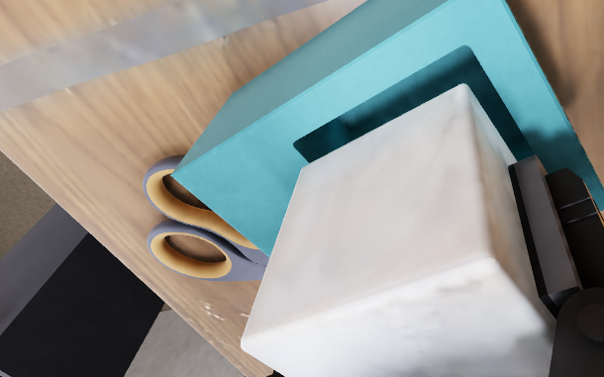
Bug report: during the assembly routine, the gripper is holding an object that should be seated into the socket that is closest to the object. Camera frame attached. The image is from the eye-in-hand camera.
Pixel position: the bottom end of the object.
(427, 190)
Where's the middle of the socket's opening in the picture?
(426, 170)
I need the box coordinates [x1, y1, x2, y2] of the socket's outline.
[290, 42, 560, 256]
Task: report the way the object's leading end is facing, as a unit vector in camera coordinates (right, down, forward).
[0.08, -0.60, 0.79]
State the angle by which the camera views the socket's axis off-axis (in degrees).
40°
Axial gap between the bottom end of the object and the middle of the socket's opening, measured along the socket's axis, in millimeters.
3.2 mm
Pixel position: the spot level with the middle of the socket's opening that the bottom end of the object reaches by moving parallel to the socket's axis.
(427, 183)
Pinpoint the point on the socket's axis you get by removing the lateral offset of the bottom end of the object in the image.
(426, 177)
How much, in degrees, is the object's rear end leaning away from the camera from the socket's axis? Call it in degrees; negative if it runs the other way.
1
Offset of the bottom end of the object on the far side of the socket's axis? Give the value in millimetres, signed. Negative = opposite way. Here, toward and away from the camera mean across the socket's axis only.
5.1
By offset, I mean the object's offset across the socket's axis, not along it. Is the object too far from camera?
Yes
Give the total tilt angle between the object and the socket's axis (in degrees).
1°
